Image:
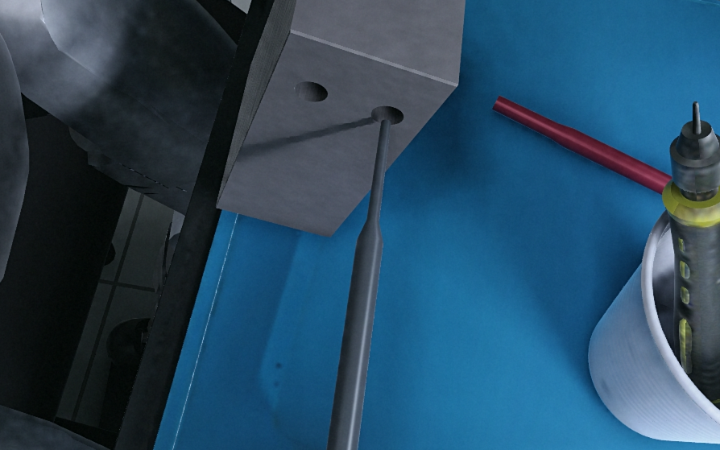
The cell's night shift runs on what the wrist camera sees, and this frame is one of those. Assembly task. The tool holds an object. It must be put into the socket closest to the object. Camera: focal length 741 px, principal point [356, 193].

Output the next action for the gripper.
Swing the object's tail end 5° away from the viewer, pivoting on its leading end. Then push it straight in.

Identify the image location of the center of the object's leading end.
[386, 122]

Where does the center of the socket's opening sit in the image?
[387, 115]

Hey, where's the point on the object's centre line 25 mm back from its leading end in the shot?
[374, 210]

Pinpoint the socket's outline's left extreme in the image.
[370, 113]

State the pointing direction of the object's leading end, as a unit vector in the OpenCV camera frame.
[0.13, -0.83, 0.54]

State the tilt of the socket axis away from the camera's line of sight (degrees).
56

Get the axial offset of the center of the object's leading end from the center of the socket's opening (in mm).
2

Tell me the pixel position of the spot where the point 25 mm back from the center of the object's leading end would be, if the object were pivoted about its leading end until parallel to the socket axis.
[373, 215]

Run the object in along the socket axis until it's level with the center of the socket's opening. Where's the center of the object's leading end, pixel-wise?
[386, 116]
